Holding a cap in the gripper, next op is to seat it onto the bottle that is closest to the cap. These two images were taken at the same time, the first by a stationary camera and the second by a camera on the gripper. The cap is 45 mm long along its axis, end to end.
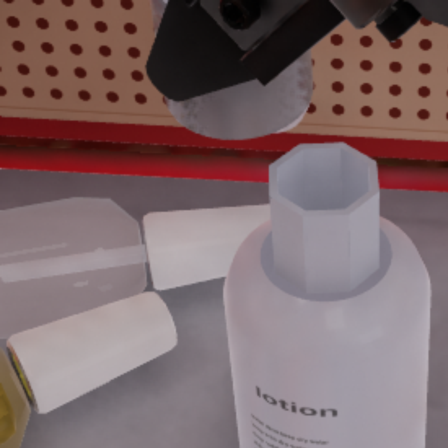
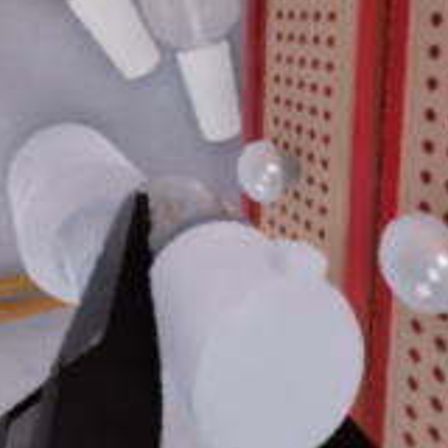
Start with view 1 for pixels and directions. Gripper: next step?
Shift the cap 13.4 mm right and 7.3 mm towards the camera. Then slide it straight on.
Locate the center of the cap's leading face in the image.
(239, 95)
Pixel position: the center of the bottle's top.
(323, 178)
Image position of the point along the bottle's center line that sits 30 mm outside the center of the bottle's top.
(318, 35)
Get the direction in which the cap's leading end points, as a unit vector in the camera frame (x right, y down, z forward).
[0.00, 0.69, 0.73]
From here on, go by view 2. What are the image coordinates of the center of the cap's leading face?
(163, 237)
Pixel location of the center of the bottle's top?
(120, 280)
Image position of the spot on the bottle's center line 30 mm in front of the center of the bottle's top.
(165, 364)
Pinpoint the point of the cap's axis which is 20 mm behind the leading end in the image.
(203, 284)
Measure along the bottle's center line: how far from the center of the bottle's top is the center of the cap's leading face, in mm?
13.2 mm
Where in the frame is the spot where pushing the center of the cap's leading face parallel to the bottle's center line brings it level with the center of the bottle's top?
(143, 213)
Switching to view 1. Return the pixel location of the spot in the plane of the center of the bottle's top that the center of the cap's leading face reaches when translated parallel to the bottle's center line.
(245, 154)
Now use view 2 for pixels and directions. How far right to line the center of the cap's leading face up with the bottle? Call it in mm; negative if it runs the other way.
-5.2
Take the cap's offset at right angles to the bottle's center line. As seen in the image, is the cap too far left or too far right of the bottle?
Too far right
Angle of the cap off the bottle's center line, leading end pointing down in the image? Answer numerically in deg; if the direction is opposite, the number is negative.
1
